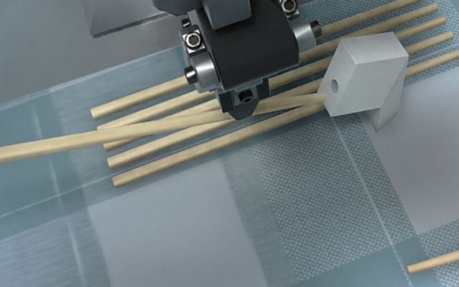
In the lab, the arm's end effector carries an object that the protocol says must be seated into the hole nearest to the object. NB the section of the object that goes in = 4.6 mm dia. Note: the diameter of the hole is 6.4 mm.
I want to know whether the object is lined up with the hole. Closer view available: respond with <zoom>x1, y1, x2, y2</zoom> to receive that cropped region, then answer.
<zoom>240, 30, 380, 170</zoom>
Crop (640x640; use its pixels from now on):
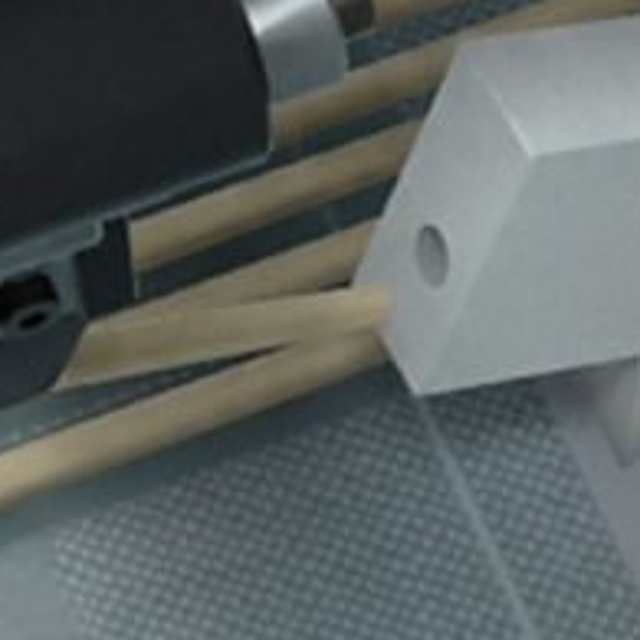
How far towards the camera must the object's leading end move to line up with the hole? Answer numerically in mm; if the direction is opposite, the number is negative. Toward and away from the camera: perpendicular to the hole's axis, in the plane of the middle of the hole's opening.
-7.7
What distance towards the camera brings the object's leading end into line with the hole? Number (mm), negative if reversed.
-7.7
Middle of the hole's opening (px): (431, 255)
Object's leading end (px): (386, 302)
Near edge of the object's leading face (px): (396, 301)
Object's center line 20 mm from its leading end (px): (209, 335)
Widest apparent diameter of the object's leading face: 42 px
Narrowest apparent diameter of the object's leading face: 20 px
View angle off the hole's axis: 59°
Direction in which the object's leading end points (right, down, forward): [0.91, -0.18, 0.37]
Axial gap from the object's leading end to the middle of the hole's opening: 10.7 mm
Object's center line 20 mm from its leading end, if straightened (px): (211, 333)
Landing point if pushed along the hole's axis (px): (477, 287)
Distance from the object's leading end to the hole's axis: 8.6 mm
